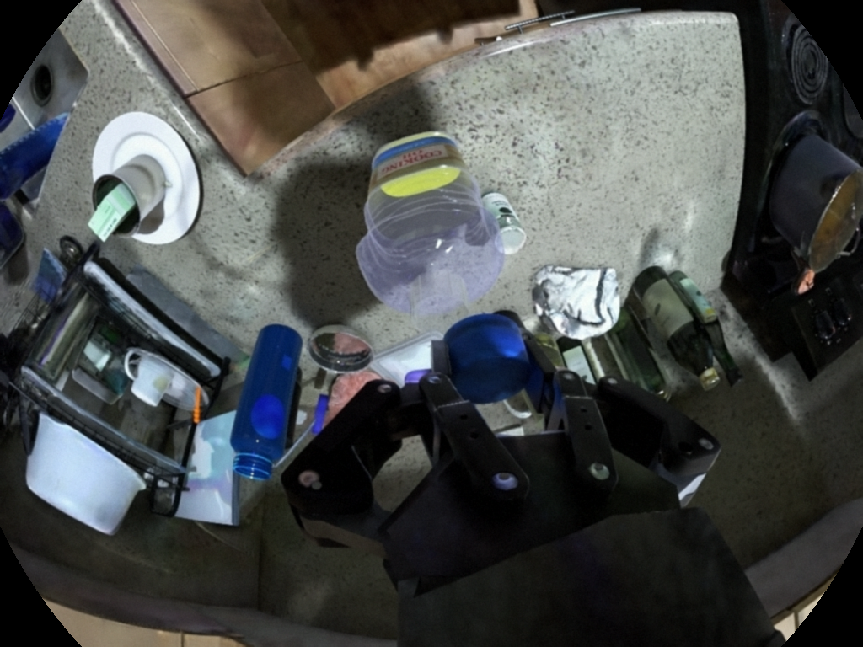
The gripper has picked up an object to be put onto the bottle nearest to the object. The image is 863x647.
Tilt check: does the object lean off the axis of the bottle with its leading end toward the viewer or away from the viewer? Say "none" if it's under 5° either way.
none
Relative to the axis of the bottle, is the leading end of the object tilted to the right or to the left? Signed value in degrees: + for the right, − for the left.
+1
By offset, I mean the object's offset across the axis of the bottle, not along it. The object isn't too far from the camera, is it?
No, it isn't.
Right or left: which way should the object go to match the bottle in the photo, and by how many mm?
Left, 20.1 mm
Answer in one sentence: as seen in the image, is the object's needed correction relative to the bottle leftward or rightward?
Its needed correction is leftward.
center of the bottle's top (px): x=440, y=316
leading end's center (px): x=481, y=340
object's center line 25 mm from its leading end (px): x=488, y=380
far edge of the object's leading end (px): x=483, y=363
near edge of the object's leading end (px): x=478, y=312
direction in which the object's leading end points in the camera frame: [-0.05, -0.73, 0.68]
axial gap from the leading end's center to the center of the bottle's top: 28.1 mm
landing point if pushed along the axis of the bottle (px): x=473, y=302
